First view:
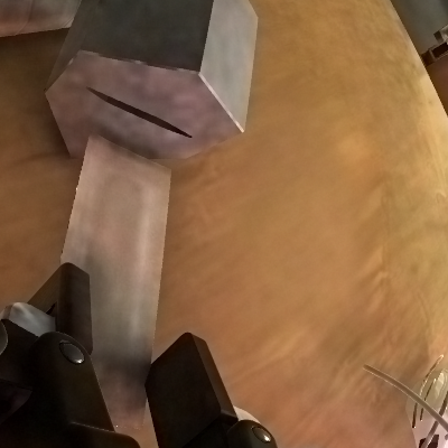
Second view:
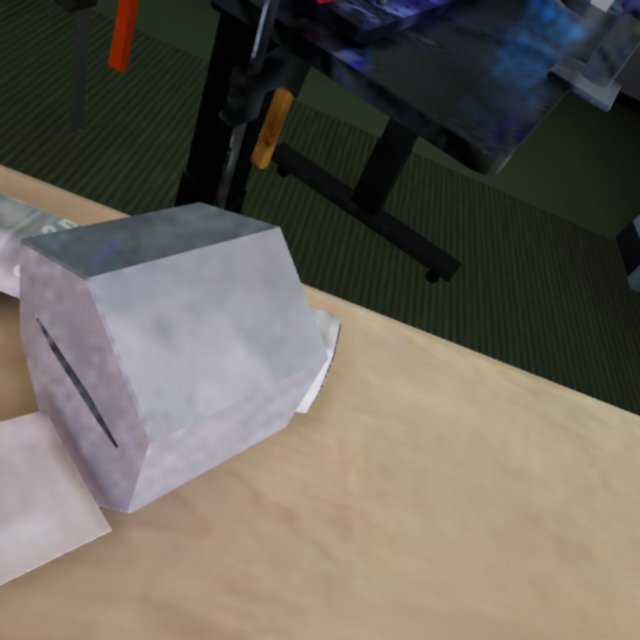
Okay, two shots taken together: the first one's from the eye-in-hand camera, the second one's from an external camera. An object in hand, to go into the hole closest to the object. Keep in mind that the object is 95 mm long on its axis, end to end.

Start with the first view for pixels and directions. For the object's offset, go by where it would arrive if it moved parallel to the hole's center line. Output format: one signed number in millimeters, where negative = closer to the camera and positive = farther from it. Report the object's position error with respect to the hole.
26
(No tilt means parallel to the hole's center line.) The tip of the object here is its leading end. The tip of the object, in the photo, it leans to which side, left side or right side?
left
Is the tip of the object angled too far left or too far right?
Too far left
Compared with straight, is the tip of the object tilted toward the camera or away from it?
The tip is tilted 12° away from the camera.
